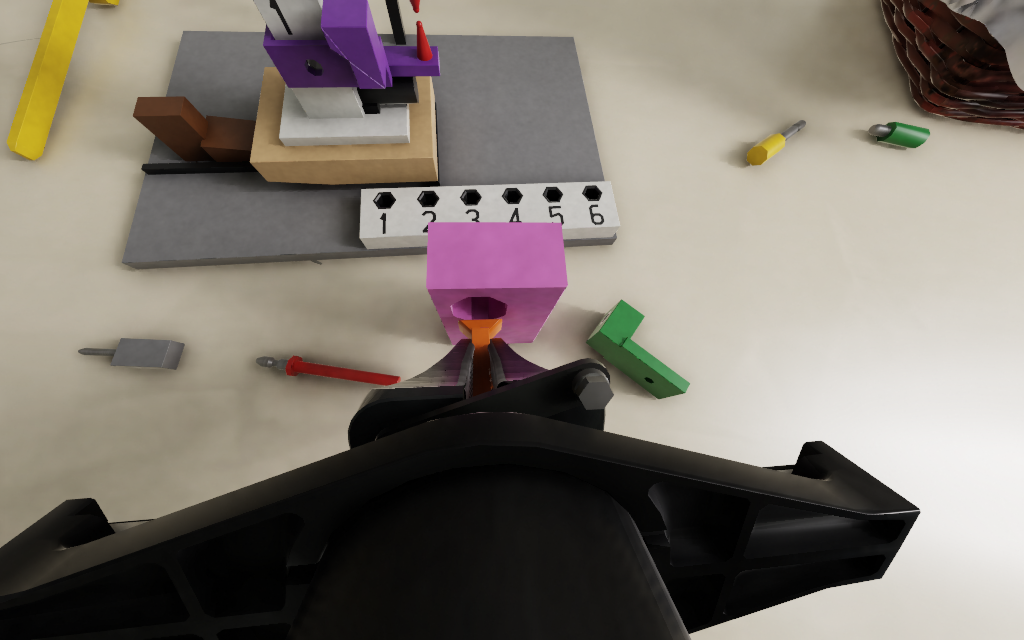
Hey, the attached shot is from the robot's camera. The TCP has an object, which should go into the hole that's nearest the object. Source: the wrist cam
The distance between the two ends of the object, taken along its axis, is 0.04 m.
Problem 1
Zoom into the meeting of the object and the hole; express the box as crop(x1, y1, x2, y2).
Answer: crop(410, 280, 560, 430)
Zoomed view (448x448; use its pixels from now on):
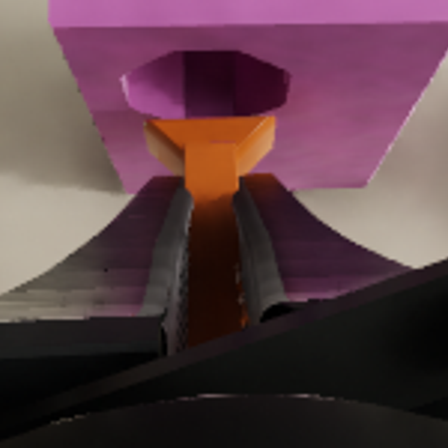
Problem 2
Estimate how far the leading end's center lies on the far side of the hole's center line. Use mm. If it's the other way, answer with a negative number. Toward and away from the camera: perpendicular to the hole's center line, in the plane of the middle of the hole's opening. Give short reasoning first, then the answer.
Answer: Leading end at (210, 129), hole at (207, 91)
Gap along the axis ≈ 3.1 mm
Pushed straight in, it lands at (209, 109)
Its miss has a component of 18.1 px farther from the camera
Scale that way ≈ 2.13 px/mm
Offset = 18.1 / 2.13 = 8.5 mm
=> 8.5
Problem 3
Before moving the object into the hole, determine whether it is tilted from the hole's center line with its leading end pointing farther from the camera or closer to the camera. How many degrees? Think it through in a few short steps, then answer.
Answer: If it were straight, the object would be seen about 74° from end-on
It's seen about 71° from end-on
Its back end leans 74 - 71 = 3° closer to the camera, so its leading end points farther from the camera
=> 3° farther
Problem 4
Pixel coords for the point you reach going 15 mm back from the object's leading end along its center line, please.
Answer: (213, 228)
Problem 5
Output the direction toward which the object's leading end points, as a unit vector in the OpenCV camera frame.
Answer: [-0.06, -0.94, 0.33]
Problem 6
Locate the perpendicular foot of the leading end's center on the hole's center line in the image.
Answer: (207, 112)
